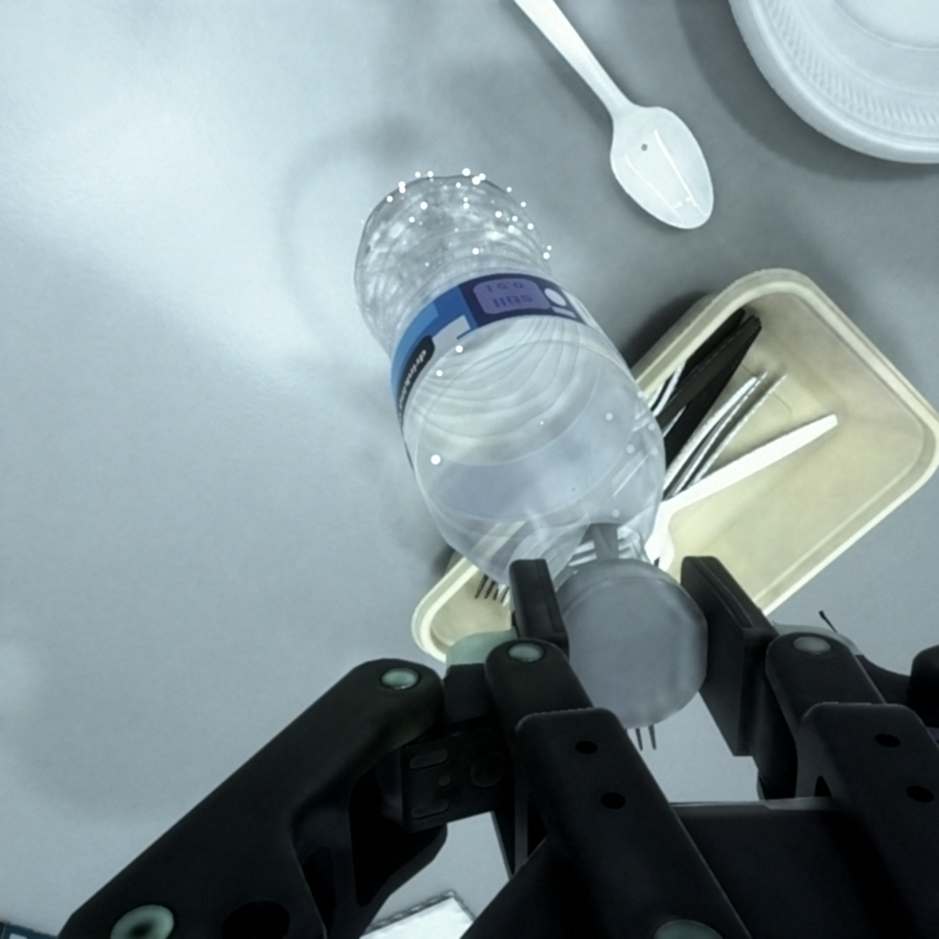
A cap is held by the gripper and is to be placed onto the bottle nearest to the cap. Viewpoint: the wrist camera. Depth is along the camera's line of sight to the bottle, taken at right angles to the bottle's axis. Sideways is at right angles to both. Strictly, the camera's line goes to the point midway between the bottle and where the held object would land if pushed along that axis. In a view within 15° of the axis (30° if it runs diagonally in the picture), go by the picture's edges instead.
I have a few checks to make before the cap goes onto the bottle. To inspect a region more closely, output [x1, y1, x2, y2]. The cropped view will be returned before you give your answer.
[480, 500, 740, 760]
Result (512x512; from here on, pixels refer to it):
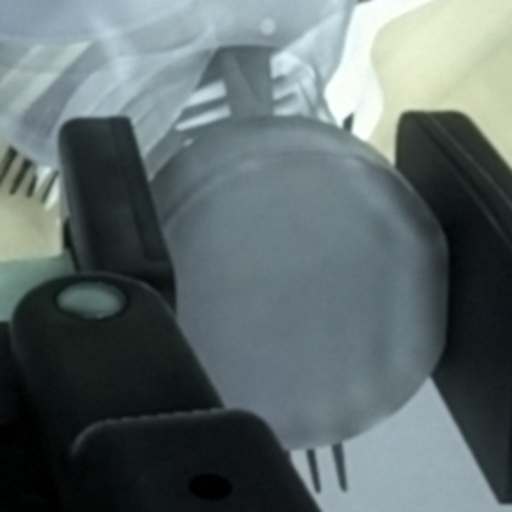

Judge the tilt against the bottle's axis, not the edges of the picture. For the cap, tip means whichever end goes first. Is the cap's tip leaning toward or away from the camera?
It's leaning away from the camera.

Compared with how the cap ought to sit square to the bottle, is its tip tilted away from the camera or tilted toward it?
Away from the camera
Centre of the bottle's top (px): (245, 193)
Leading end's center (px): (271, 256)
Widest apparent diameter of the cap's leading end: 303 px
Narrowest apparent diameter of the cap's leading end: 284 px
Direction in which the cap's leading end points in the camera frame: [-0.02, -0.18, 0.98]
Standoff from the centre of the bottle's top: 8.9 mm
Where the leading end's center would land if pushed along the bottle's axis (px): (242, 194)
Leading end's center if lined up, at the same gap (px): (275, 255)
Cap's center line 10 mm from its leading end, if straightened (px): (308, 333)
